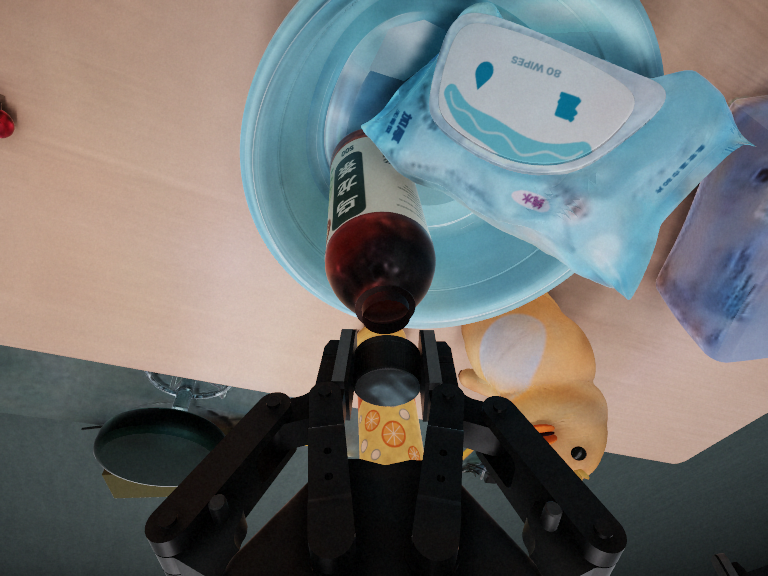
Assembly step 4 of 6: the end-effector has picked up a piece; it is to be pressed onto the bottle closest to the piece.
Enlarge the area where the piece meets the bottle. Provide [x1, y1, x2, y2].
[310, 290, 470, 450]
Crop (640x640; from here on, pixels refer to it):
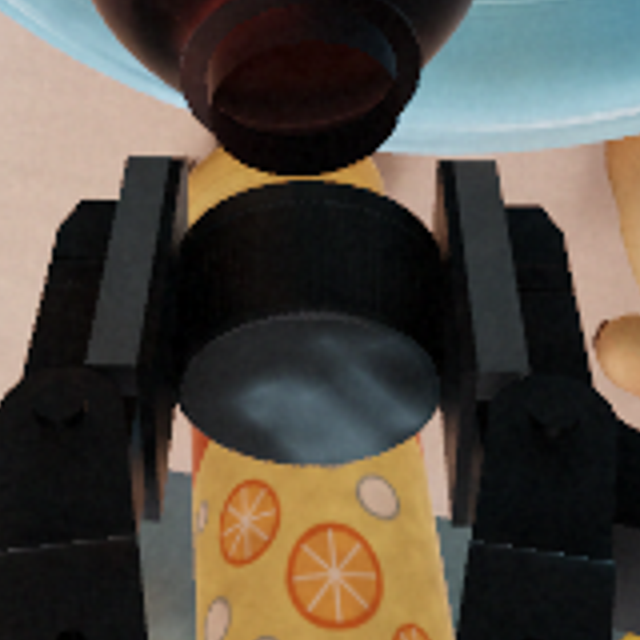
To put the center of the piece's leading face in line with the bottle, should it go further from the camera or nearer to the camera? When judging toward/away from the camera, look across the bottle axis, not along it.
further
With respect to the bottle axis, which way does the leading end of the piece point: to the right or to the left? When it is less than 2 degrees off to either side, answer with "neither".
right
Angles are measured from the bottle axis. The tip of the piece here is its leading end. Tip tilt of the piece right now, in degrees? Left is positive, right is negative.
-5°
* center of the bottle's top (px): [301, 74]
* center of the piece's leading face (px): [309, 267]
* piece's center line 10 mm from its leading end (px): [308, 338]
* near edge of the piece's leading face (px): [299, 178]
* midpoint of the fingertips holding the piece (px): [310, 252]
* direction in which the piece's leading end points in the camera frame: [0.02, -0.67, 0.75]
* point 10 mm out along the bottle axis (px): [307, 129]
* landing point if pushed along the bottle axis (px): [287, 66]
